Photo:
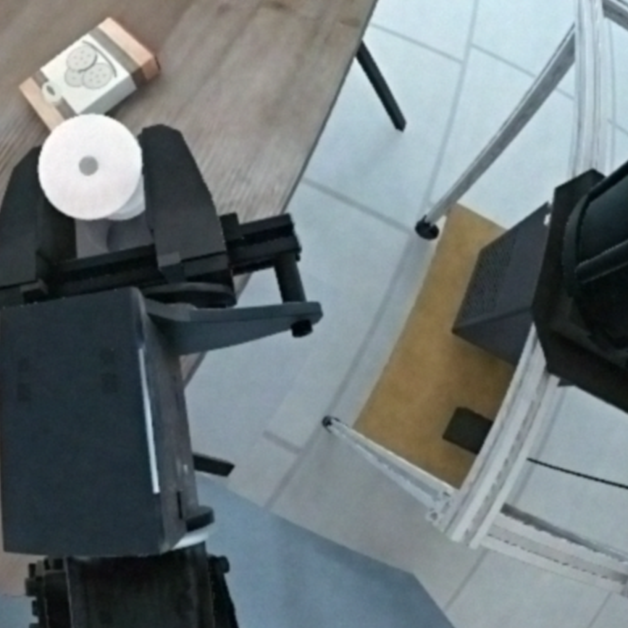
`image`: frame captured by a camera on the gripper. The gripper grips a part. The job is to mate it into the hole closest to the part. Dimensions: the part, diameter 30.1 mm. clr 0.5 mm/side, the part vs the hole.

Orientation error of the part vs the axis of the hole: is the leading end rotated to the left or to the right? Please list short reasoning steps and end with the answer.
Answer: Leading end at (118, 180)
30 mm back along its center line: (102, 172)
If it were straight, that would be at (91, 144)
The difference has a component of 9.5 px to the right
At about 2.95 px/mm, that's 9.5 / 2.95 = 3.2 mm
Its rear end leans asin(3.2 / 30) = 6° that way, so its leading end points to the left
Answer: Left

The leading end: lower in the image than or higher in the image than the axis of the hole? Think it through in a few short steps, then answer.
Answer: Leading end at (118, 180), hole at (120, 216)
Gap along the axis ≈ 10.0 mm
Pushed straight in, it lands at (125, 190)
Its miss has a component of 25.2 px toward the top of the picture
Scale that way ≈ 2.34 px/mm
Offset = 25.2 / 2.34 = 10.8 mm
Answer: Higher

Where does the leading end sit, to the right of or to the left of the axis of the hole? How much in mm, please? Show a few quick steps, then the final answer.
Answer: Leading end at (118, 180), hole at (120, 216)
Gap along the axis ≈ 10.0 mm
Pushed straight in, it lands at (125, 190)
Its miss has a component of 5.4 px to the right
Scale that way ≈ 2.42 px/mm
Offset = 5.4 / 2.42 = 2.2 mm
Answer: 2.2 mm right

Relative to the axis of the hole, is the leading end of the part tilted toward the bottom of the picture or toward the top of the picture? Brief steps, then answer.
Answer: Leading end at (118, 180)
30 mm back along its center line: (102, 172)
If it were straight, that would be at (91, 144)
The difference has a component of 27.3 px toward the bottom of the picture
At about 2.76 px/mm, that's 27.3 / 2.76 = 9.9 mm
Its rear end leans asin(9.9 / 30) = 19° that way, so its leading end points toward the top of the picture
Answer: Up
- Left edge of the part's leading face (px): (80, 184)
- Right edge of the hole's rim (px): (158, 212)
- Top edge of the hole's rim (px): (120, 180)
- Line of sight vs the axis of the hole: 26 deg
